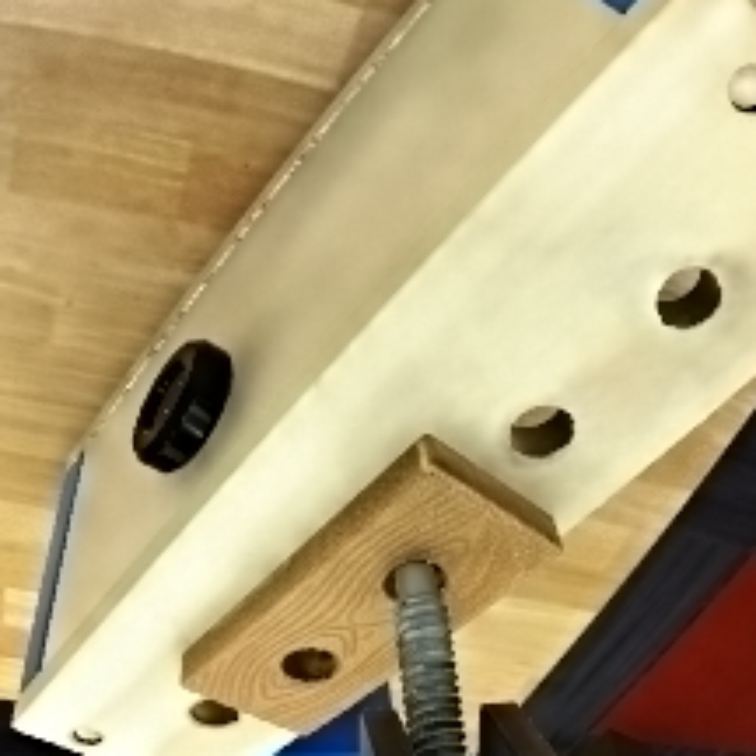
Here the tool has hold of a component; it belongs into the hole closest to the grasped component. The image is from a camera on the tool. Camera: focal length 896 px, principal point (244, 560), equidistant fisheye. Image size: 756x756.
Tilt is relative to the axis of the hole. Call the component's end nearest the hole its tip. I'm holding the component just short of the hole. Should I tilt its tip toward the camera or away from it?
Away from the camera.
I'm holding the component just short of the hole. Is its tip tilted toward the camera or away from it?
Toward the camera.
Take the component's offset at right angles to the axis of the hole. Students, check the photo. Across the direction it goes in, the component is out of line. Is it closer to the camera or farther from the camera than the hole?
Closer
